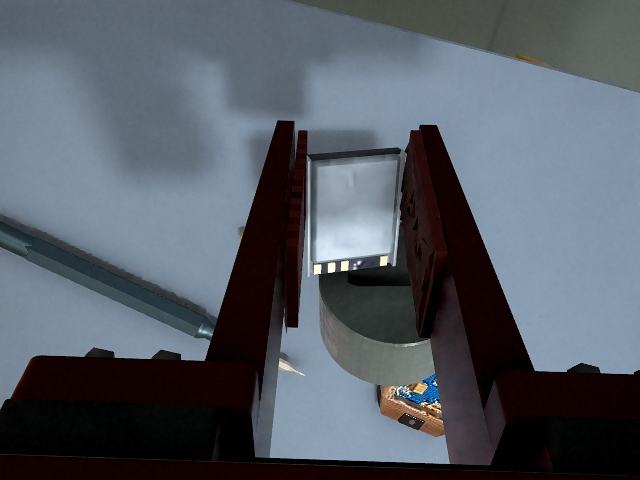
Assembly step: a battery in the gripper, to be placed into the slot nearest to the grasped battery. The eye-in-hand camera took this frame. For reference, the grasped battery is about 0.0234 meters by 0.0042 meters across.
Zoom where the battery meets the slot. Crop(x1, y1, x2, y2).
crop(210, 70, 490, 350)
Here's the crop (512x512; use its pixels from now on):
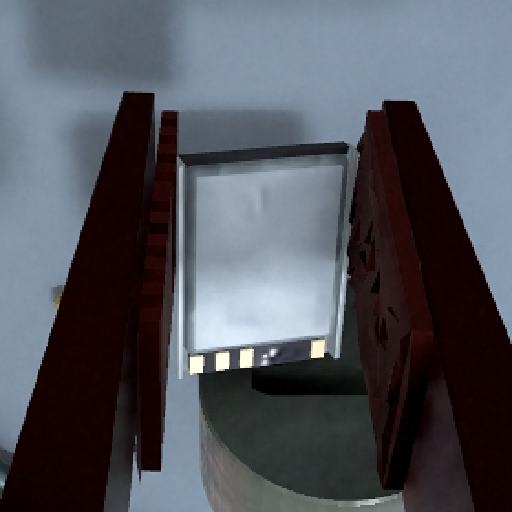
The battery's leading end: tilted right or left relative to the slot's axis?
Right
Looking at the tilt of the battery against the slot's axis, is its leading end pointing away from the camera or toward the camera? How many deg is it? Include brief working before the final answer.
Leading end at (256, 365)
30 mm back along its center line: (265, 159)
If it were straight, that would be at (264, 211)
The difference has a component of 65.4 px away from the camera
At about 5.83 px/mm, that's 65.4 / 5.83 = 11.2 mm
Its back end leans asin(11.2 / 30) = 22° that way, so its leading end points toward the camera
Answer: Toward, 22°
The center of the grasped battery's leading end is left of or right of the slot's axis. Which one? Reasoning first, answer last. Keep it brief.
Leading end at (256, 365), slot at (337, 380)
Gap along the axis ≈ 5.9 mm
Pushed straight in, it lands at (255, 389)
Its miss has a component of 81.1 px left
Scale that way ≈ 7.06 px/mm
Offset = 81.1 / 7.06 = 11.5 mm
Answer: Left
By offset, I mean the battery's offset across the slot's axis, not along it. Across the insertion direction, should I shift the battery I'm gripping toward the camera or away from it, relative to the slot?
I should shift it away from the camera.
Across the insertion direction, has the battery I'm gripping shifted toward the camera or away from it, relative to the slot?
It has shifted toward the camera.
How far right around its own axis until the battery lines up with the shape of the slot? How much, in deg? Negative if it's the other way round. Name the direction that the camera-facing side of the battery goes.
-15
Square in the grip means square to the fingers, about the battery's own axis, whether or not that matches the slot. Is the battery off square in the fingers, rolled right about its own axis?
Yes
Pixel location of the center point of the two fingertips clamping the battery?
(264, 177)
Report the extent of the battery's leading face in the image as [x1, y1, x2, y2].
[171, 349, 340, 382]
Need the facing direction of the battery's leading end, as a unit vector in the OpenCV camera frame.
[-0.01, 0.88, 0.48]
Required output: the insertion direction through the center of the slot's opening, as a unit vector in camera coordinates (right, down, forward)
[0.01, 0.63, 0.77]
